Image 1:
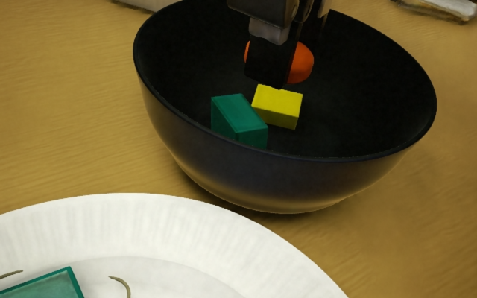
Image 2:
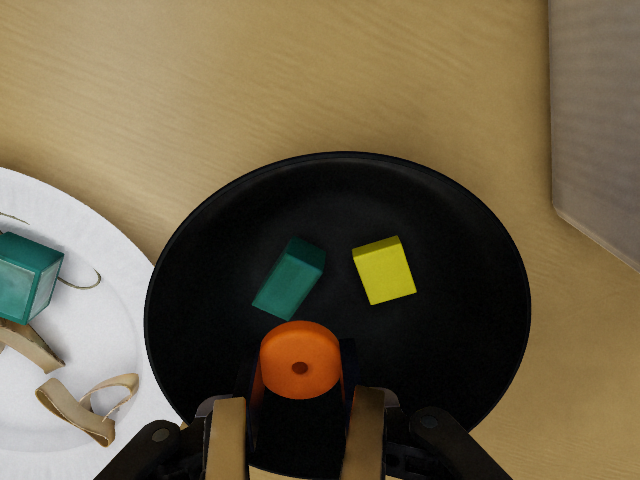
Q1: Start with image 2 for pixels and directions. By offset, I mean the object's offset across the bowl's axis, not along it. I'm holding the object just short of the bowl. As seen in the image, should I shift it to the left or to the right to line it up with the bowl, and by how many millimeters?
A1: To the right, 17.6 mm

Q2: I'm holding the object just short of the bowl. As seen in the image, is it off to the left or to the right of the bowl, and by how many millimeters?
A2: To the left, 17.6 mm

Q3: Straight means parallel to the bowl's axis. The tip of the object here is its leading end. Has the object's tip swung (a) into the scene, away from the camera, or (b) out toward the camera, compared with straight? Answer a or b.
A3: b

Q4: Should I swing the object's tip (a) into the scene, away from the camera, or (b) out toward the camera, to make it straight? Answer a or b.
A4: a
